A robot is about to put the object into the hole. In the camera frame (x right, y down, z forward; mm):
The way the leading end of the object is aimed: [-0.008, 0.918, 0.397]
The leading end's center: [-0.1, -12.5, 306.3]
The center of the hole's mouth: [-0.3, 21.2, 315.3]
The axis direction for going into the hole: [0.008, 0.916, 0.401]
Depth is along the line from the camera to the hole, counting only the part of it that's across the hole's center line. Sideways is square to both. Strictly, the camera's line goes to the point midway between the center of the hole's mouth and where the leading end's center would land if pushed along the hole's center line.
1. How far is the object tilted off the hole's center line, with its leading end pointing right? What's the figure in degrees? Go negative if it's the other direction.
-1
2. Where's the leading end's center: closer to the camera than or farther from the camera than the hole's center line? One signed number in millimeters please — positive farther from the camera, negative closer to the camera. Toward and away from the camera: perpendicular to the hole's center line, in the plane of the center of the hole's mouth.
5
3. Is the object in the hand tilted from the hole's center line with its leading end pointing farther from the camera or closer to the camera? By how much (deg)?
0°
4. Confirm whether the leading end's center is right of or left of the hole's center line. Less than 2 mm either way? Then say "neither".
neither
